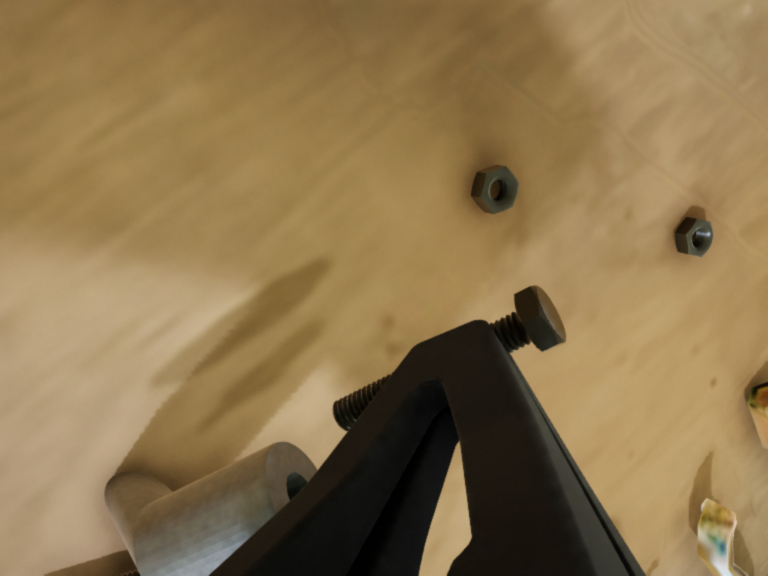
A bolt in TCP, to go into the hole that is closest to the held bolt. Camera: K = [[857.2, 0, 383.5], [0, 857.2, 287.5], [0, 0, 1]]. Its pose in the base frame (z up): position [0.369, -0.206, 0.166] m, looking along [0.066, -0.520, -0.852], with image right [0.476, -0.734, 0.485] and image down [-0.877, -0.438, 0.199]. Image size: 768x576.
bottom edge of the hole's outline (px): (312, 520)
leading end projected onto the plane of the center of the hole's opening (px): (280, 446)

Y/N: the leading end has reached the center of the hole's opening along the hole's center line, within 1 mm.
no
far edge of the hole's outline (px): (312, 490)
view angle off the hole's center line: 62°

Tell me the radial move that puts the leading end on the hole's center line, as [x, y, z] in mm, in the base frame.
[-5.7, -5.9, 4.9]

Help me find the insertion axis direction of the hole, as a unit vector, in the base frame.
[-0.77, 0.27, -0.57]

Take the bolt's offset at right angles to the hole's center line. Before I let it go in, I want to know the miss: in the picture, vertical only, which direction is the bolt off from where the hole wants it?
Up

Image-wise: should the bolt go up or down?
Down
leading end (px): (341, 416)

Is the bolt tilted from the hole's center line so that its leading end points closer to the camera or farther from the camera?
farther

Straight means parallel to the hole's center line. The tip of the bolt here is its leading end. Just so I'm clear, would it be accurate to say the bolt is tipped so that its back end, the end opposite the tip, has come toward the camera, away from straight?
Yes
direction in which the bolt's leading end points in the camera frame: [-0.82, 0.45, 0.35]
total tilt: 4°
